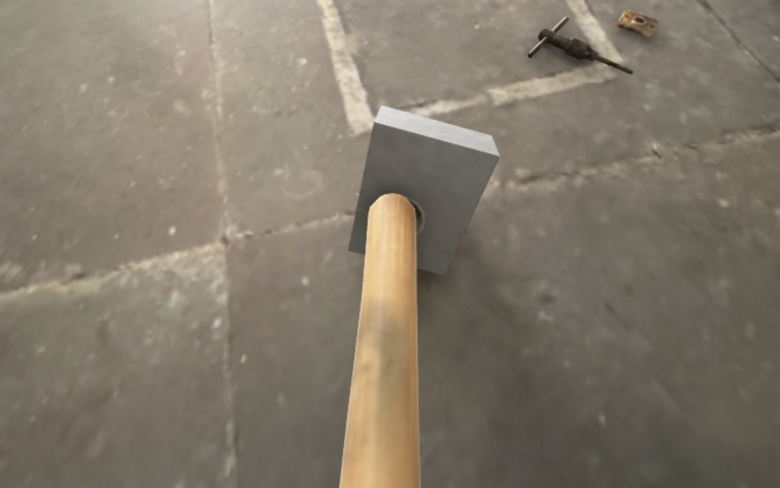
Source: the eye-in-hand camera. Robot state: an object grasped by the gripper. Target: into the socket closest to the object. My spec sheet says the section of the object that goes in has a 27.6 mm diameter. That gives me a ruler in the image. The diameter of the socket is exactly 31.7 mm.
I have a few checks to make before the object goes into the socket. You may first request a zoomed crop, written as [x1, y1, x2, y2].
[260, 100, 550, 390]
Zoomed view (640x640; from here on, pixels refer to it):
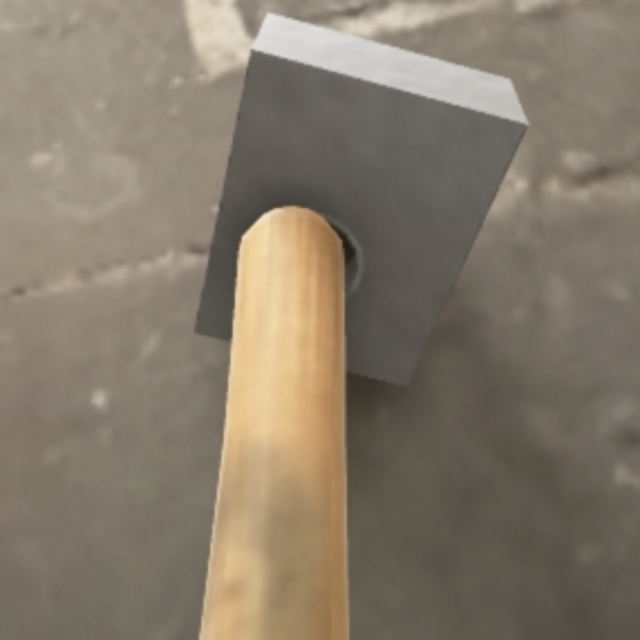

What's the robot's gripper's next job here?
Swing the object's tail end 8° left and 10° toward the camera, pivoting on its leading end. Shift the object 4.2 mm right and 10.4 mm away from the camera. Then guide it straight in.

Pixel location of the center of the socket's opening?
(301, 264)

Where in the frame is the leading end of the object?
(291, 237)

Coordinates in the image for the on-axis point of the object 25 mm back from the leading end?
(291, 303)

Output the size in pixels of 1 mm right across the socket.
3.5

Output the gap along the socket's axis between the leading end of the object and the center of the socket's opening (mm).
3.8 mm

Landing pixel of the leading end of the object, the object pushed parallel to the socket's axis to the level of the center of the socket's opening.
(292, 230)
